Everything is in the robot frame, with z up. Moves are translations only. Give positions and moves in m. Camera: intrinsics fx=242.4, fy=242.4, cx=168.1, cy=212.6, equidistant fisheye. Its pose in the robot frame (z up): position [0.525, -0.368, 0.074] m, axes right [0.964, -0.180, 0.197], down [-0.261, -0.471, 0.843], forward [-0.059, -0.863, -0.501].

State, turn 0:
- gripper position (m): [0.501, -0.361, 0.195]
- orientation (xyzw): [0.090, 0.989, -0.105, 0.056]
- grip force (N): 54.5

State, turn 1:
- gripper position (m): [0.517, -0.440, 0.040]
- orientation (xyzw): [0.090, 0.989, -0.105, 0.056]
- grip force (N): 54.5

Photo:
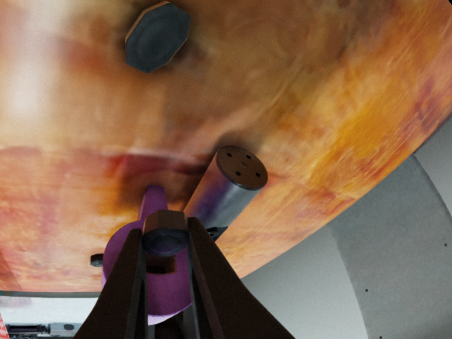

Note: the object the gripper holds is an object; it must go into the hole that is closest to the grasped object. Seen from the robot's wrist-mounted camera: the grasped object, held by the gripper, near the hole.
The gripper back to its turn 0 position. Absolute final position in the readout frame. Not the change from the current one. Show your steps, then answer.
Now at [0.517, -0.440, 0.040]
Move by [-0.016, 0.079, 0.155]
x: 0.517 - 0.016 = 0.501
y: -0.440 + 0.079 = -0.361
z: 0.040 + 0.155 = 0.195
=> [0.501, -0.361, 0.195]
